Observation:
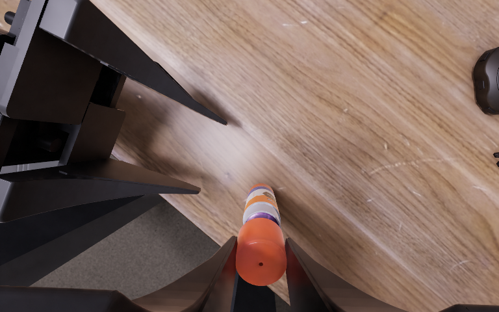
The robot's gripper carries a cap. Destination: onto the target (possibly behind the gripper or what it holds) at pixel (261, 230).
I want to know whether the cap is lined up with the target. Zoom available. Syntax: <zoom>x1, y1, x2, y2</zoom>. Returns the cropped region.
<zoom>220, 180, 320, 280</zoom>
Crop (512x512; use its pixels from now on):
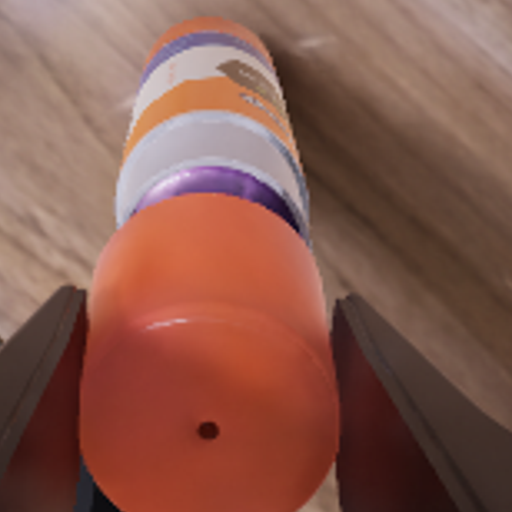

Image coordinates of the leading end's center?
(206, 299)

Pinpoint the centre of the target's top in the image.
(212, 255)

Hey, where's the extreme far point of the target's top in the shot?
(214, 353)

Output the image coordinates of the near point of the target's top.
(211, 157)

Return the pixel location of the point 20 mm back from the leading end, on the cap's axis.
(207, 402)

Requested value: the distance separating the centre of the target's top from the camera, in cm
16.7 cm

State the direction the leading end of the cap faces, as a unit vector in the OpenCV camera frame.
[0.04, -0.20, 0.98]

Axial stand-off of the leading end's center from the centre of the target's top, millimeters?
9.3 mm

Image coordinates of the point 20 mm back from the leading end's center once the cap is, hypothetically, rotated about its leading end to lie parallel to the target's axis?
(207, 377)

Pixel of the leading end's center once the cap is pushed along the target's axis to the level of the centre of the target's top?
(206, 270)

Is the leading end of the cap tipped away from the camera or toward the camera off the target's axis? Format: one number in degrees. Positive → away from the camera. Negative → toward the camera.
-8

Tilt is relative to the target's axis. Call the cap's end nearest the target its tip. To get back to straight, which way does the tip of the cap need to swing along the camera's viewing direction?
Away from the camera

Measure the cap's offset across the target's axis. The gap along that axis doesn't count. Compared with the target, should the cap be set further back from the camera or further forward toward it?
Further forward

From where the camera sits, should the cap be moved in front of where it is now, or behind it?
in front

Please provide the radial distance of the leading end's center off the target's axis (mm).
2.0 mm

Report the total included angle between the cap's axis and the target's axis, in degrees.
8 degrees
